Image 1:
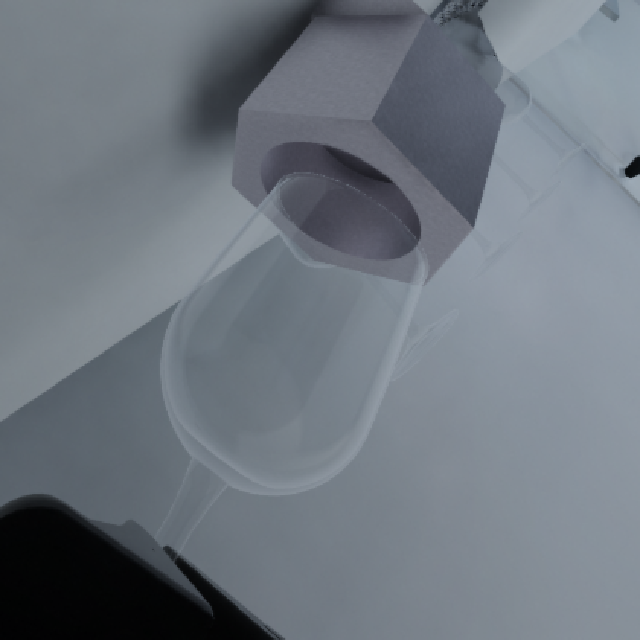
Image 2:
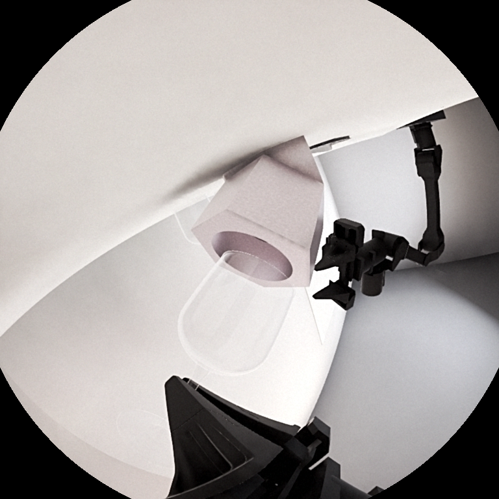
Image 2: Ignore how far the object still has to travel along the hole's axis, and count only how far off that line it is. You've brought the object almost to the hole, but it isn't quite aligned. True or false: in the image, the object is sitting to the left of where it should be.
False

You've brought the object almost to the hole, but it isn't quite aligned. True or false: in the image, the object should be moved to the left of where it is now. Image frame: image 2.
True

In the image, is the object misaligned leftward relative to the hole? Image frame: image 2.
No

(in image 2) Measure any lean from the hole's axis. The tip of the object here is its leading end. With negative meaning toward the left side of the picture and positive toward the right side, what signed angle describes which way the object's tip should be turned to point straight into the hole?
-6.7°

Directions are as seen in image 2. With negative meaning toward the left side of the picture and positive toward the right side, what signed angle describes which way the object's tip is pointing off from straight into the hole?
+6.7°
